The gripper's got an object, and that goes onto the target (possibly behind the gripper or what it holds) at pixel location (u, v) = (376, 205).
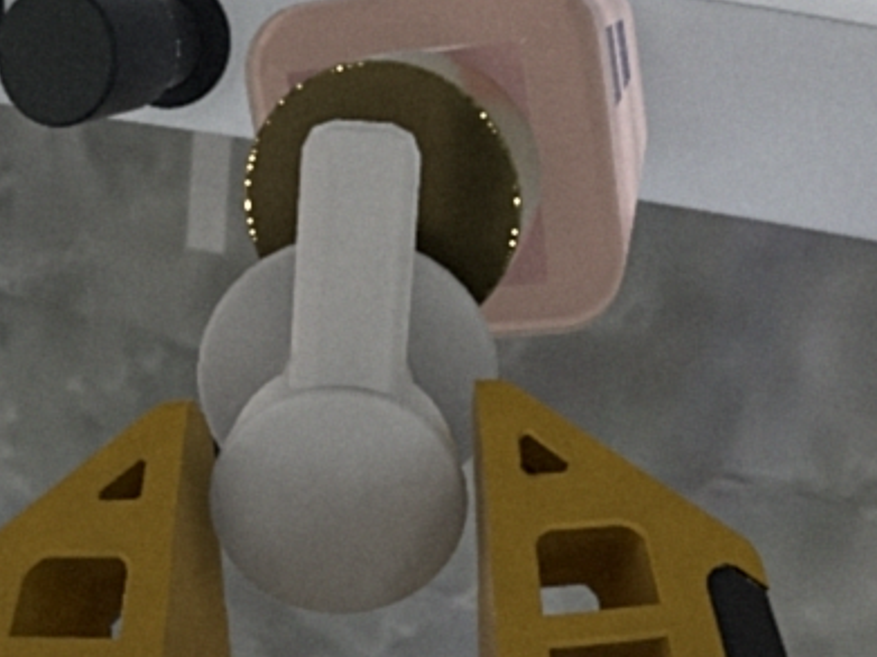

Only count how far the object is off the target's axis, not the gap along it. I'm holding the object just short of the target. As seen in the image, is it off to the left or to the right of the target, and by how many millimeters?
To the left, 1.5 mm
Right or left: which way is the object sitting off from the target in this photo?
left
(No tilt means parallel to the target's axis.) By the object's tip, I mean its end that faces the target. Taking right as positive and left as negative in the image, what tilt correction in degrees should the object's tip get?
16°
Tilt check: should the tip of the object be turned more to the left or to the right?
right
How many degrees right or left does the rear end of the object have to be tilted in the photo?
16° left.
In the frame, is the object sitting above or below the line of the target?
Below
